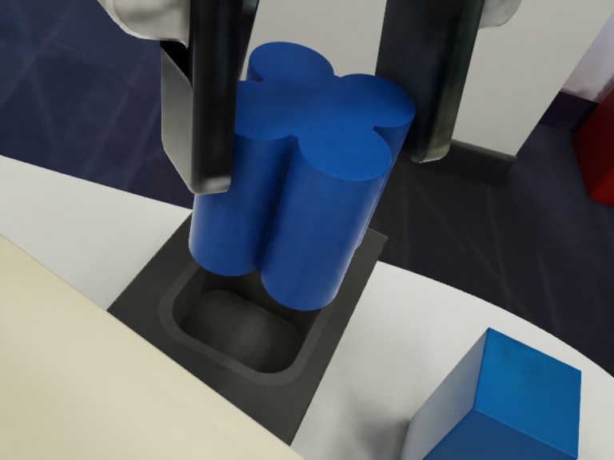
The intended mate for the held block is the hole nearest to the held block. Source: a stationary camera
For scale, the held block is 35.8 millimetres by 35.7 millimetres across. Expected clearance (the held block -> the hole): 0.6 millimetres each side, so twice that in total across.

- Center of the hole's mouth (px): (250, 303)
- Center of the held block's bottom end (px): (279, 237)
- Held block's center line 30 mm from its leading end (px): (306, 139)
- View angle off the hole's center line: 38°
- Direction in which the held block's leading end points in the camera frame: [-0.21, 0.67, 0.71]
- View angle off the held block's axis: 43°
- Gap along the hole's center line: 36.7 mm
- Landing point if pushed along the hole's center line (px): (247, 324)
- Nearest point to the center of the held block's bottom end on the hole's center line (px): (281, 216)
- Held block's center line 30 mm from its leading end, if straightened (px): (314, 140)
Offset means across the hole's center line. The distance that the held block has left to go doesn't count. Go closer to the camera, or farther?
Farther.
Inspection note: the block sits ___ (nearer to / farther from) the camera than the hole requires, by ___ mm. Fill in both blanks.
Nearer to, 7.1 mm
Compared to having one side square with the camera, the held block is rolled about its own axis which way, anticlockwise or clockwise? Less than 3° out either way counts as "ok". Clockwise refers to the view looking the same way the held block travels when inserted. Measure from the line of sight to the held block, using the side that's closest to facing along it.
Clockwise
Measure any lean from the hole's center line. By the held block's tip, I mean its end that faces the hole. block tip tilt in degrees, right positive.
3
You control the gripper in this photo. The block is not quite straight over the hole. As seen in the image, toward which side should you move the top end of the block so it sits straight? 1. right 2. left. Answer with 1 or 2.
1
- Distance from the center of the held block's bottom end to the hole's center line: 7.2 mm
